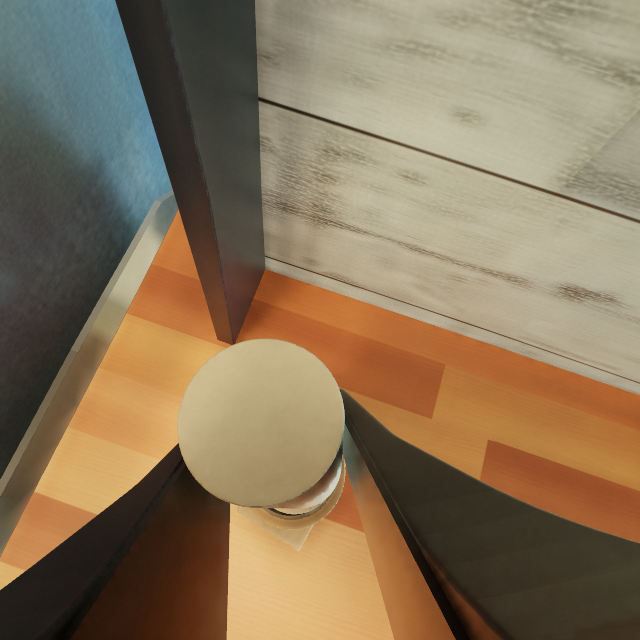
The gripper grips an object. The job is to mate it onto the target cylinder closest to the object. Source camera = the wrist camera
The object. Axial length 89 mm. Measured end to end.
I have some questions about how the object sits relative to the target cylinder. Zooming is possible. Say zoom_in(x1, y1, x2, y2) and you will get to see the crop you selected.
zoom_in(210, 370, 410, 570)
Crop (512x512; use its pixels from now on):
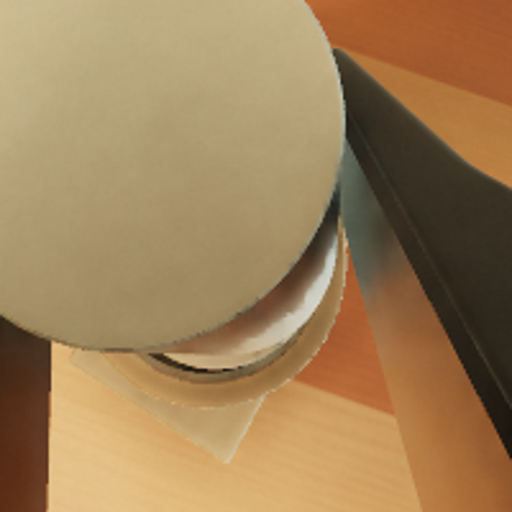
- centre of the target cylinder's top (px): (218, 256)
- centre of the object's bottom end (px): (230, 240)
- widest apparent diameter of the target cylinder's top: 222 px
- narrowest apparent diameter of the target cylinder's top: 207 px
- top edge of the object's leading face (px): (232, 133)
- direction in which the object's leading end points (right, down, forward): [0.04, 0.37, 0.93]
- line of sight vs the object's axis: 7°
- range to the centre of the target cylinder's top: 17.4 cm
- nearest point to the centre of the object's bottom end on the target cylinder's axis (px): (219, 256)
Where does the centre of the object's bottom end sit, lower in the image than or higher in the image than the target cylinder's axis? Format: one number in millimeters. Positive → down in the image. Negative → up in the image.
-2
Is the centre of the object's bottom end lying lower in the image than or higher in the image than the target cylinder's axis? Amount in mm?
higher, 2 mm
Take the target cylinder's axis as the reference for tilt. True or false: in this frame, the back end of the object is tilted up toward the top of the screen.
True
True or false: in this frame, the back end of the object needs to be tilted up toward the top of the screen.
False
